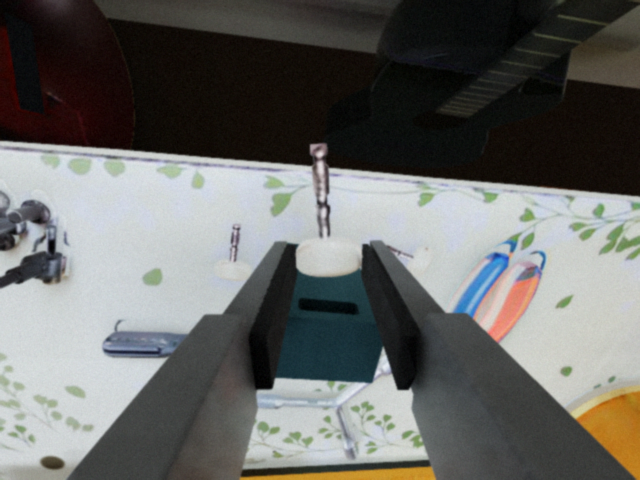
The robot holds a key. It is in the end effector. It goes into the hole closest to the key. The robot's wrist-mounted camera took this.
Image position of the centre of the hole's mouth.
(328, 306)

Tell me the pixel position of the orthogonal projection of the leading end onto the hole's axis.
(336, 265)

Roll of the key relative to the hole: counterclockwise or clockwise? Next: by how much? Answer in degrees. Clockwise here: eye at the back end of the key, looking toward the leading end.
clockwise, 5°

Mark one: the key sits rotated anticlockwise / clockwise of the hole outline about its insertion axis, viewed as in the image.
clockwise

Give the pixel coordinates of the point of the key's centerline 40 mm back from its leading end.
(322, 157)

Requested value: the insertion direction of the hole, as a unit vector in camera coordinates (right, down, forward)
[-0.15, 0.93, 0.32]

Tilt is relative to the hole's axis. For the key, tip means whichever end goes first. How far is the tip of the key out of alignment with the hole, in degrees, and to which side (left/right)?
12 degrees, right

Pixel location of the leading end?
(329, 274)

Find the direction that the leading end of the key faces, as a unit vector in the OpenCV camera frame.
[0.07, 0.94, 0.34]

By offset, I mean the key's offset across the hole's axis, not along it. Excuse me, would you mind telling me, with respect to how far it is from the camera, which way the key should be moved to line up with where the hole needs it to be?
Farther from the camera

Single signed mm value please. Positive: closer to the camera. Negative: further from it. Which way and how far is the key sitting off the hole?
8

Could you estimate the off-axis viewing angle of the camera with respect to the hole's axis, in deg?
56°

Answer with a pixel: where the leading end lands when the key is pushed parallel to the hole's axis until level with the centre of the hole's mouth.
(322, 317)

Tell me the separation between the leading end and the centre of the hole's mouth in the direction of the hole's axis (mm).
19 mm

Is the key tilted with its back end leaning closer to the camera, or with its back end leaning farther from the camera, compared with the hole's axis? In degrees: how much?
closer, 3°

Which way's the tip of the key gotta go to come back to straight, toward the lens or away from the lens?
Toward

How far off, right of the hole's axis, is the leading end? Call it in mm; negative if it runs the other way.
-2

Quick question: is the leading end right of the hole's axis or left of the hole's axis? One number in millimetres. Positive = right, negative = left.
-2

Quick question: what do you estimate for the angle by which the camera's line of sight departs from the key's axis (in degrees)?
62°
